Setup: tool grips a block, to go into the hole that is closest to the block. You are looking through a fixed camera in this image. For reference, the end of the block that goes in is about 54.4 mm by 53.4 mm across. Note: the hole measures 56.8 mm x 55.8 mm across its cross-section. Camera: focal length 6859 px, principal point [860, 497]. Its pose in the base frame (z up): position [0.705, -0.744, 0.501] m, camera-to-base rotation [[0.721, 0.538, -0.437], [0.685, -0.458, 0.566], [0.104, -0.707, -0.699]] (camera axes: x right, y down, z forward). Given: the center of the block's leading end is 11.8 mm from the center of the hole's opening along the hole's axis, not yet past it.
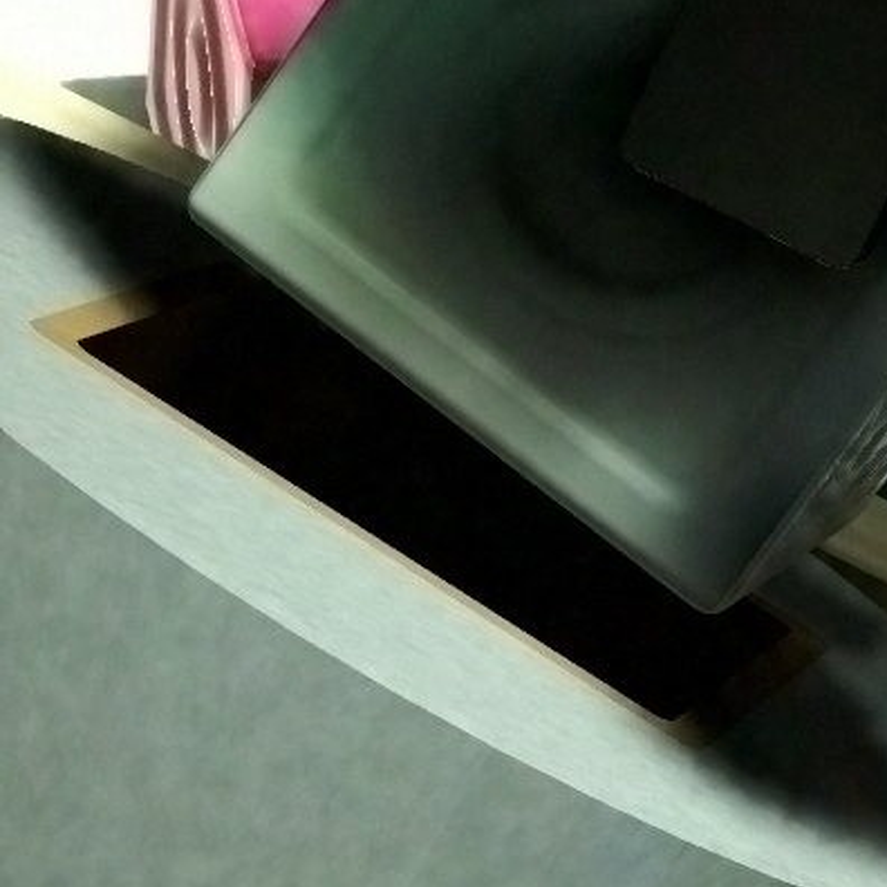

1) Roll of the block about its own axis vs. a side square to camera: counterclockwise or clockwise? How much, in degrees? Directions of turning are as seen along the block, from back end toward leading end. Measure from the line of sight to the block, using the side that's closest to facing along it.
8° clockwise
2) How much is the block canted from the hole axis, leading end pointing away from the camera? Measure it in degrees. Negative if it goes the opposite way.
3
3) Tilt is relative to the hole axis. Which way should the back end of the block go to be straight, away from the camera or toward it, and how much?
Away from the camera, 3 degrees.
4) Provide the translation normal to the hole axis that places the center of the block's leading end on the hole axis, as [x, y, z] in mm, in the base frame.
[-0.7, 0.0, 0.0]
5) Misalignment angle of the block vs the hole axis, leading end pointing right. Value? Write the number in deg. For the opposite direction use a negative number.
-5
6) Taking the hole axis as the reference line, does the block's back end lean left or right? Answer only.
right
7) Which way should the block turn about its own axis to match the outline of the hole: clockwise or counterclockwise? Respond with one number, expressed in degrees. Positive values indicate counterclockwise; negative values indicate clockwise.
1
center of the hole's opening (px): [448, 492]
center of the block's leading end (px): [525, 377]
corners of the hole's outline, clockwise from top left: [70, 342], [249, 282], [794, 629], [669, 724]
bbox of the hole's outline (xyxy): [70, 282, 794, 724]
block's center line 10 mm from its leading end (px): [593, 282]
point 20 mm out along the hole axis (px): [569, 289]
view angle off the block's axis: 76°
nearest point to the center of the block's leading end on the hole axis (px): [519, 373]
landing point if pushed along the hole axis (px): [454, 496]
